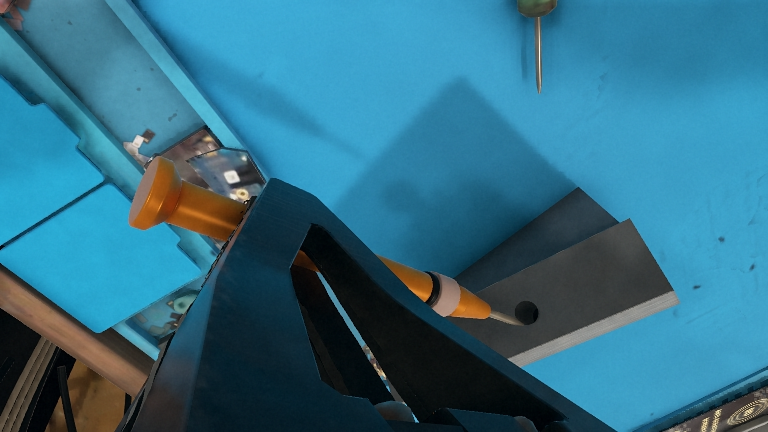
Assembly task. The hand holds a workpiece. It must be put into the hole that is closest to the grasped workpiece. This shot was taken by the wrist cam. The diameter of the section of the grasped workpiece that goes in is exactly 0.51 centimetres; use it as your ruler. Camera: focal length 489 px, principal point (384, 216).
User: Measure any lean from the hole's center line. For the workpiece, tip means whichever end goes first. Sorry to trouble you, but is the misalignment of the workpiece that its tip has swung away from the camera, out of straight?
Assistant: No
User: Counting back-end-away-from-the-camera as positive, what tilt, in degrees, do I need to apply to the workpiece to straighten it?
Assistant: -19 degrees
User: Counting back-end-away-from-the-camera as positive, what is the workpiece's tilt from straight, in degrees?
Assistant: 19 degrees
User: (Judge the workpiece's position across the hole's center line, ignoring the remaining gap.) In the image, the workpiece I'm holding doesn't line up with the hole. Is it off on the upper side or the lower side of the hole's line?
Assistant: lower
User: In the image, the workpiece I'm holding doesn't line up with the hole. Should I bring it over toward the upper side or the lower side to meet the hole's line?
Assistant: upper
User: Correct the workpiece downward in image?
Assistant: No
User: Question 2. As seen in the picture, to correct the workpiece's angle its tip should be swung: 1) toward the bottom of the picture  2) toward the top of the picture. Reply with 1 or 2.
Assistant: 2
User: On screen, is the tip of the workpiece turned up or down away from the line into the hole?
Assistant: down
